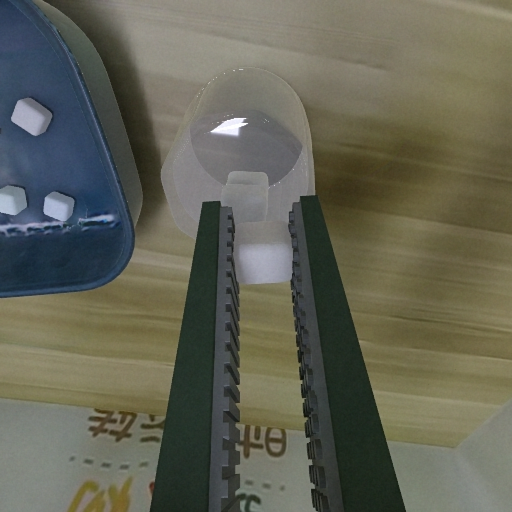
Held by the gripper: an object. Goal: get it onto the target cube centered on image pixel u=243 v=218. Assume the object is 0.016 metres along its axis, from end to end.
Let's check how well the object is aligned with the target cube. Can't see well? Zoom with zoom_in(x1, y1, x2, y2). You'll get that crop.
zoom_in(190, 150, 350, 310)
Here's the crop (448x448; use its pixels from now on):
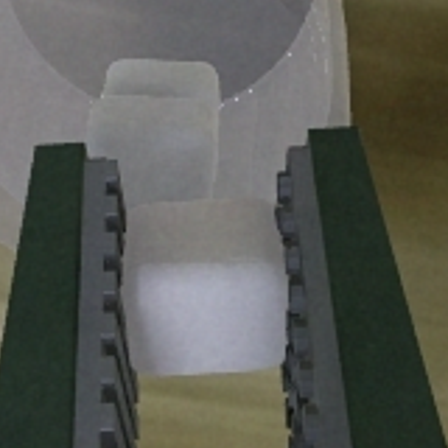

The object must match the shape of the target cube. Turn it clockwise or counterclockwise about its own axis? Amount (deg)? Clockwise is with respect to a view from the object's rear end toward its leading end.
Clockwise, 7 deg

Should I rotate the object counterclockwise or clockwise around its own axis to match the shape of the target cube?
Clockwise

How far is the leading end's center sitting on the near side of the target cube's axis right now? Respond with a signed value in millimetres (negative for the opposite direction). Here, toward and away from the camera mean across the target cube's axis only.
2.7

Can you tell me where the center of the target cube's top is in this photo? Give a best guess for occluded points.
(148, 192)

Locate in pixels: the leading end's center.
(202, 243)

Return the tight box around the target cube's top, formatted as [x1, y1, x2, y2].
[87, 133, 212, 246]

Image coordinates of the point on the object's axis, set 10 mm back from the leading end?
(204, 294)

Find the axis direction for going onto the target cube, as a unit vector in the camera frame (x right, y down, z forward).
[0.01, -0.57, 0.82]

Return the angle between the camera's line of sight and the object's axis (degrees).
30 deg

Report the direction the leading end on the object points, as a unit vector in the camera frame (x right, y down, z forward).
[-0.01, -0.56, 0.83]

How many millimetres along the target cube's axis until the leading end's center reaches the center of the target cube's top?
15.9 mm

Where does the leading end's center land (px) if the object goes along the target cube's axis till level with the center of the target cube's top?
(201, 175)

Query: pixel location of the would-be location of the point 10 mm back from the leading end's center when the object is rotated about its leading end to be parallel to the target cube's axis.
(202, 296)

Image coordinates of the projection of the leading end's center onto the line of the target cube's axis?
(141, 261)
